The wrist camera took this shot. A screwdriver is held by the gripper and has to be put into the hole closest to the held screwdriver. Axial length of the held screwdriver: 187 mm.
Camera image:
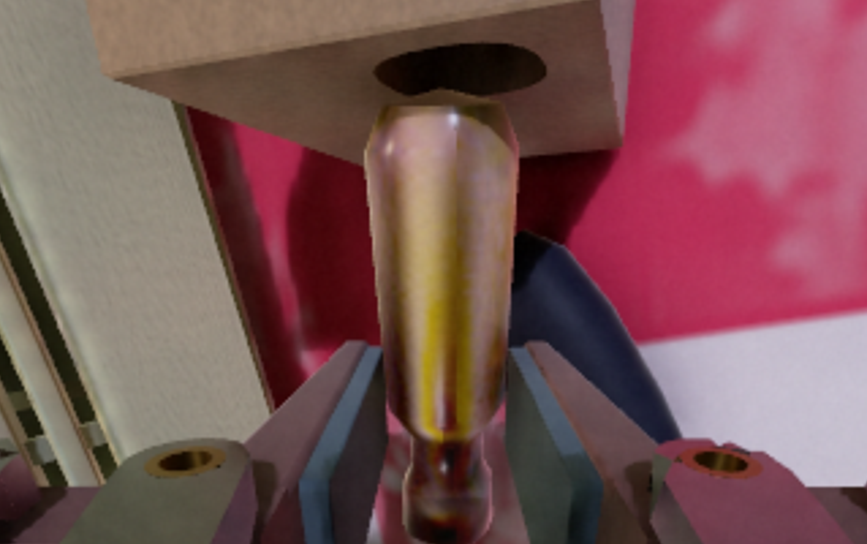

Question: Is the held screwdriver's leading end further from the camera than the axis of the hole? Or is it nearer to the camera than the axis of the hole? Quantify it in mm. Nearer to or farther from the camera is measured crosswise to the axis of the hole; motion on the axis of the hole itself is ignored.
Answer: Further, 1.6 mm
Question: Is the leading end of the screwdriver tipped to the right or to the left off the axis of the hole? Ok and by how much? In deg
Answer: Right, 0.8°
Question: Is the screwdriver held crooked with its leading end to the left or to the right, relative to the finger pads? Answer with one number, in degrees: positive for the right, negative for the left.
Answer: -1.2
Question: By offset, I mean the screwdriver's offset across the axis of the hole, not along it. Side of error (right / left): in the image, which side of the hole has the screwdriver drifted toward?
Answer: Left
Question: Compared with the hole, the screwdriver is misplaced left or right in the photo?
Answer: Left
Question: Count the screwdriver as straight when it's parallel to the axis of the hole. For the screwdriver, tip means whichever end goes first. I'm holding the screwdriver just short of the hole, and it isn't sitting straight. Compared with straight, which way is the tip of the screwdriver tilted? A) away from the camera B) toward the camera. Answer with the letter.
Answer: B
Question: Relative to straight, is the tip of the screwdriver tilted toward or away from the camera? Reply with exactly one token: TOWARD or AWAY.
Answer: TOWARD
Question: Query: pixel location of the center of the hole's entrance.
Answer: (461, 74)
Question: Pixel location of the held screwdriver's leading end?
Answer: (441, 88)
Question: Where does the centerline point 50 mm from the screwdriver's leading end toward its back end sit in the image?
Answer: (446, 403)
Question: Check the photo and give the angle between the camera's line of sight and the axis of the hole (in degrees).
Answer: 75.6°
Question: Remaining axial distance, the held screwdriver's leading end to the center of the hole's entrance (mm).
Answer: 1.1 mm
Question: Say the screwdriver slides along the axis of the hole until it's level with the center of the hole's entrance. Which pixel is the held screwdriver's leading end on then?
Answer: (441, 79)
